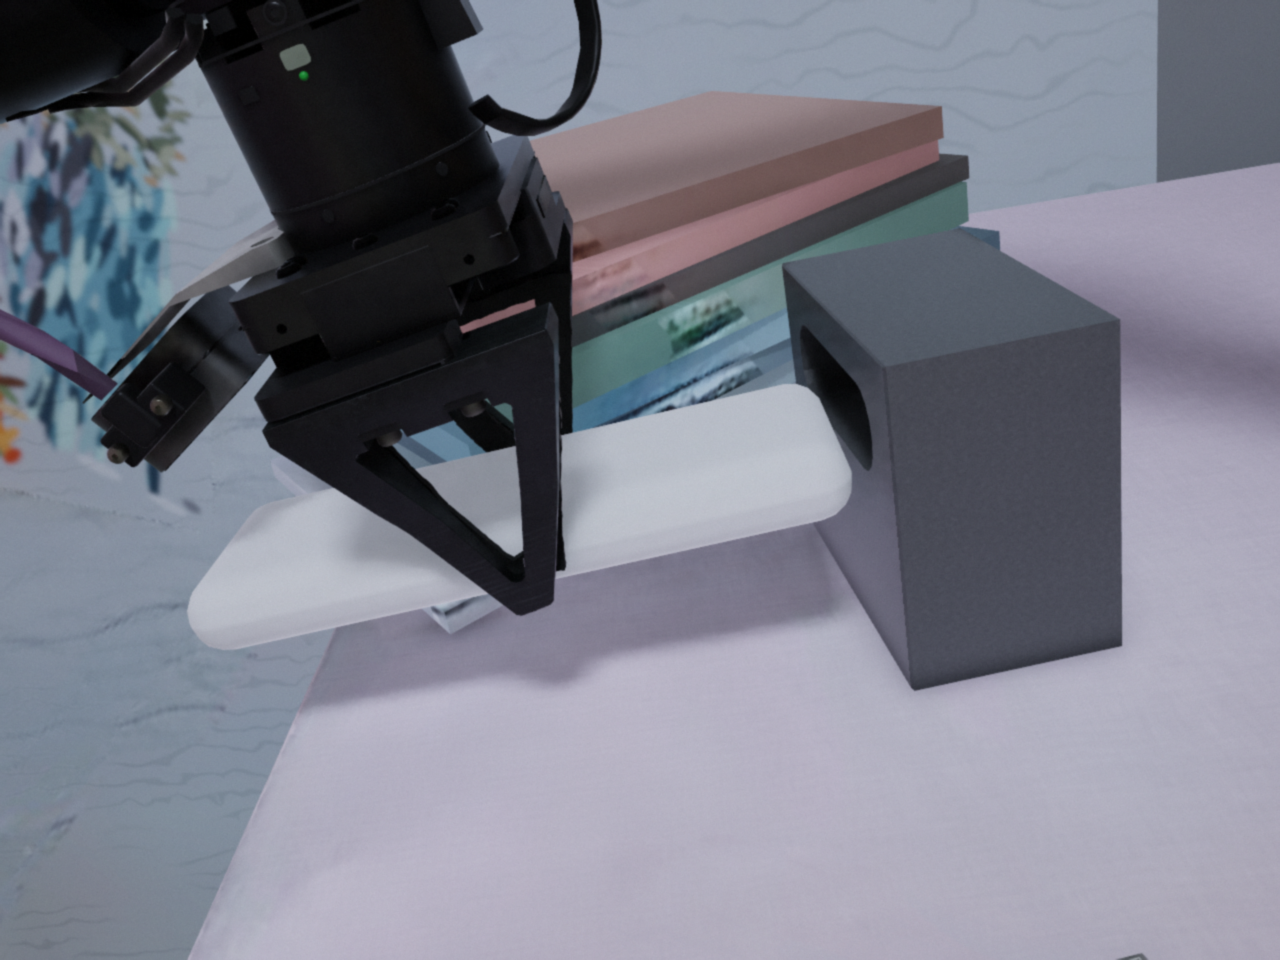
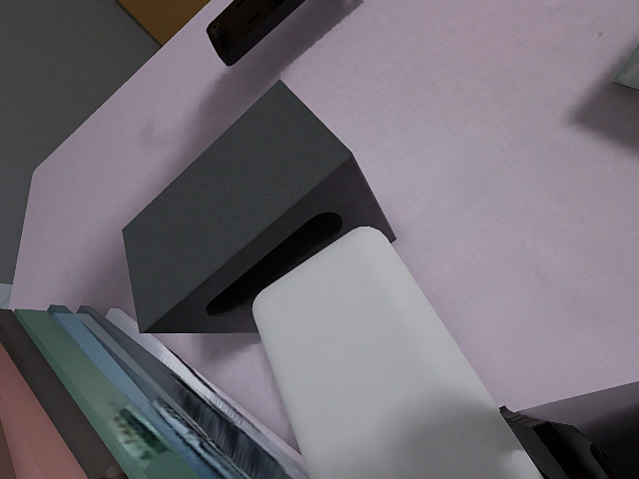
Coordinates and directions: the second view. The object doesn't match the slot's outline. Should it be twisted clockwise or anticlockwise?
clockwise
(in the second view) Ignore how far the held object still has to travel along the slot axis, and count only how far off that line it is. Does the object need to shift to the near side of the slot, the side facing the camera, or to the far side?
near
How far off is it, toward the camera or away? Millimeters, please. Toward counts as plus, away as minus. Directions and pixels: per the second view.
-4.1 mm
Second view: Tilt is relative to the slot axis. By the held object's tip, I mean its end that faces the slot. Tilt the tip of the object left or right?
Left
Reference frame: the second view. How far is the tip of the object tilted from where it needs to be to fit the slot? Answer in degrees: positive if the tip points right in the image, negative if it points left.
+5°
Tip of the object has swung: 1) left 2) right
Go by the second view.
2
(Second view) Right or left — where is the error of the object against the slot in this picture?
Right
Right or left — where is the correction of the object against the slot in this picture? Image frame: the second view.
Left
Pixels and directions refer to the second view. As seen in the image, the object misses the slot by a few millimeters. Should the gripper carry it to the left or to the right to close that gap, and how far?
To the left, 14.5 mm
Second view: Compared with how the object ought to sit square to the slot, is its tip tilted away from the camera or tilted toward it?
Toward it
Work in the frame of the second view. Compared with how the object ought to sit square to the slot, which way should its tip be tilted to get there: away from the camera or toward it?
Away from the camera
